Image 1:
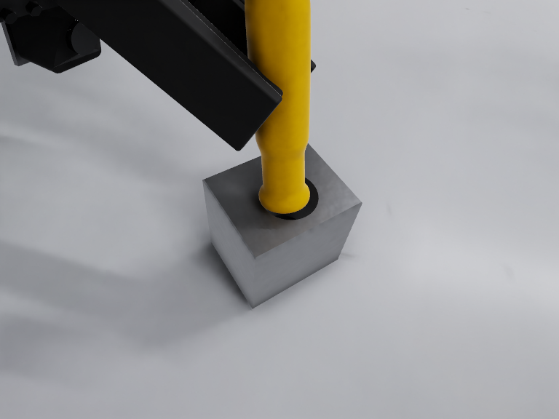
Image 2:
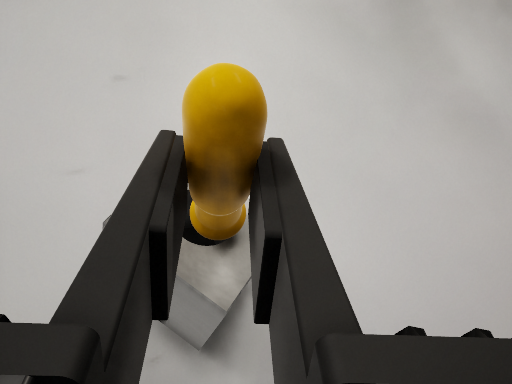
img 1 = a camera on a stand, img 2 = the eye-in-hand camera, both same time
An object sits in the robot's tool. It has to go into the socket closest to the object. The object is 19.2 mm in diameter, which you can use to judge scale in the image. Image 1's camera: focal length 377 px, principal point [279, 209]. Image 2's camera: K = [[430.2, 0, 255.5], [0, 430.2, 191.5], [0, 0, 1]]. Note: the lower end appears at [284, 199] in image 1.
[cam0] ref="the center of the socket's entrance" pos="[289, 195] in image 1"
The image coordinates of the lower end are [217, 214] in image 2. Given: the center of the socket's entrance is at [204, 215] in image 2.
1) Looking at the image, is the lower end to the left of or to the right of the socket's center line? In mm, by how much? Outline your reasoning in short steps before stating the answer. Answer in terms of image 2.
Lower end at [217, 214], socket at [204, 215]
Gap along the axis ≈ 2.4 mm
Pushed straight in, it lands at [216, 217]
Its miss has a component of 12.1 px right
Scale that way ≈ 2.87 px/mm
Offset = 12.1 / 2.87 = 4.2 mm
Answer: 4.2 mm right
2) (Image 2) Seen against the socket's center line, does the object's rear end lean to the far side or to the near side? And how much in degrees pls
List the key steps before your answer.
Lower end at [217, 214]
50 mm back along its center line: [222, 148]
If it were straight, that would be at [260, 117]
The difference has a component of 37.1 px to the near side
At about 2.96 px/mm, that's 37.1 / 2.96 = 12.5 mm
Its rear end leans asin(12.5 / 50) = 14° that way, so its lower end points to the far side
Answer: 14 deg to the near side
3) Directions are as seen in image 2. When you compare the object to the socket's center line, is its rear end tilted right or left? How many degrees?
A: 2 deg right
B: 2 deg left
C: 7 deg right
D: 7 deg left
D
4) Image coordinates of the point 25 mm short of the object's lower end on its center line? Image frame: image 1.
[282, 141]
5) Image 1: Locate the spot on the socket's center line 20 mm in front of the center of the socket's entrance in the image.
[294, 160]
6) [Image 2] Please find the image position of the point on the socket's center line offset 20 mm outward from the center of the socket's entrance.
[216, 184]
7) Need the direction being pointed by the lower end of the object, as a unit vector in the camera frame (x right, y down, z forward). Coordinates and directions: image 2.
[-0.10, 0.37, 0.92]
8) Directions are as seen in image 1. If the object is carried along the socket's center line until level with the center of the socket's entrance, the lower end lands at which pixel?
[283, 202]
